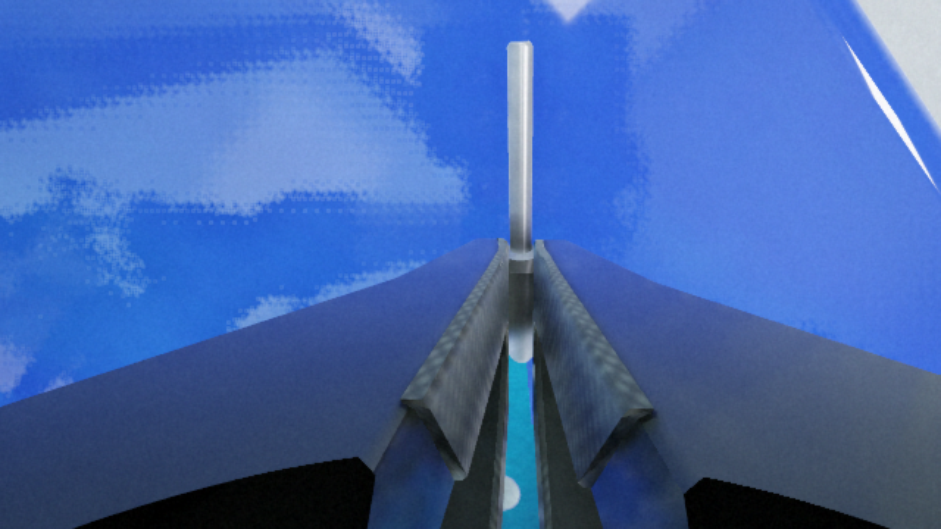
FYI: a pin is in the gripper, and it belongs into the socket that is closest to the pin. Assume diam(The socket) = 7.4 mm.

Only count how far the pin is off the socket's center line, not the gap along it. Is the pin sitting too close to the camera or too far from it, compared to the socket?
Too far
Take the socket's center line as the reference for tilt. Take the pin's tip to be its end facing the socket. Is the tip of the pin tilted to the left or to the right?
The tip is tilted to the right.
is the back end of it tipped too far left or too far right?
left
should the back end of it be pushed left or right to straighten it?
right
